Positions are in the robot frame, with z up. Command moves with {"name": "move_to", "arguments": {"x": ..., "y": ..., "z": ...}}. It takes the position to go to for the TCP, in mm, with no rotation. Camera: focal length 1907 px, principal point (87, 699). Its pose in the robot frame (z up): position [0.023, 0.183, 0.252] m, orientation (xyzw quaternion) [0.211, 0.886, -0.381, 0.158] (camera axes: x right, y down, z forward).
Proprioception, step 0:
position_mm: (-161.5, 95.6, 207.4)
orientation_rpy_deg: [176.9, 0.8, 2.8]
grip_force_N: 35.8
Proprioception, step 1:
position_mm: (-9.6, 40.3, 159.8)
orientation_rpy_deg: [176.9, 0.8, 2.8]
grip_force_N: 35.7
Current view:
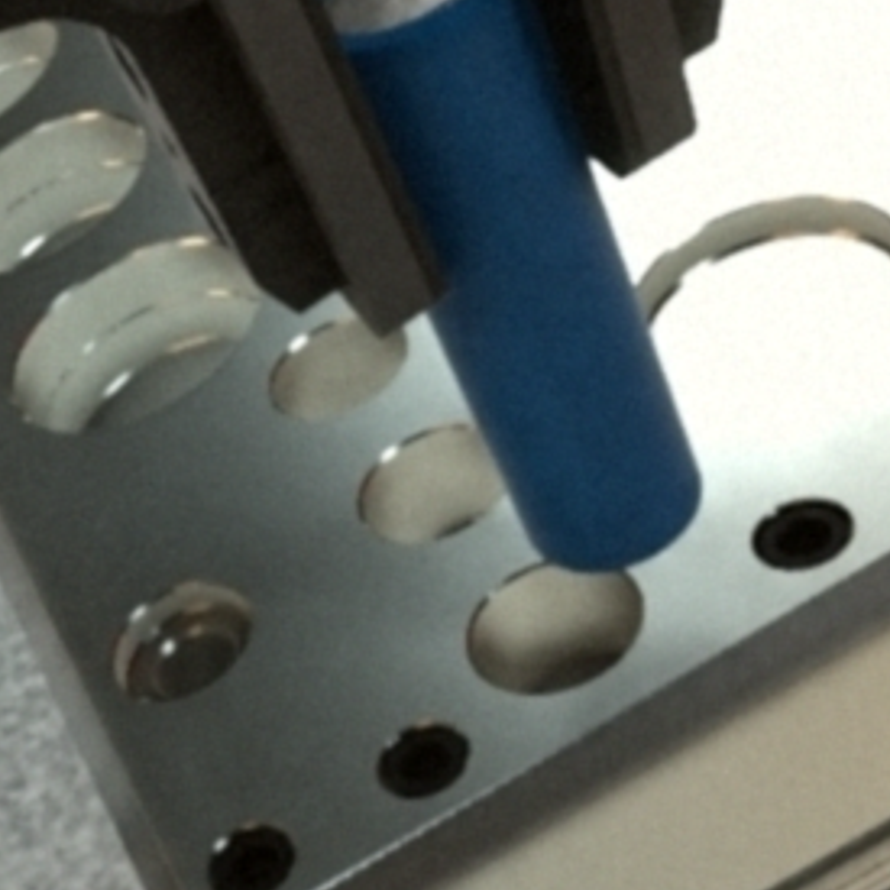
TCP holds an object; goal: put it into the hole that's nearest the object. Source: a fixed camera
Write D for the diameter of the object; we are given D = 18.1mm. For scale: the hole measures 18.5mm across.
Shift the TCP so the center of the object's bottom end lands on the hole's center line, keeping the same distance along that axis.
{"name": "move_to", "arguments": {"x": 0.5, "y": 39.1, "z": 159.8}}

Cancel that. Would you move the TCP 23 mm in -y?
{"name": "move_to", "arguments": {"x": -9.6, "y": 17.3, "z": 159.8}}

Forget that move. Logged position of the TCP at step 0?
(-161.5, 95.6, 207.4)
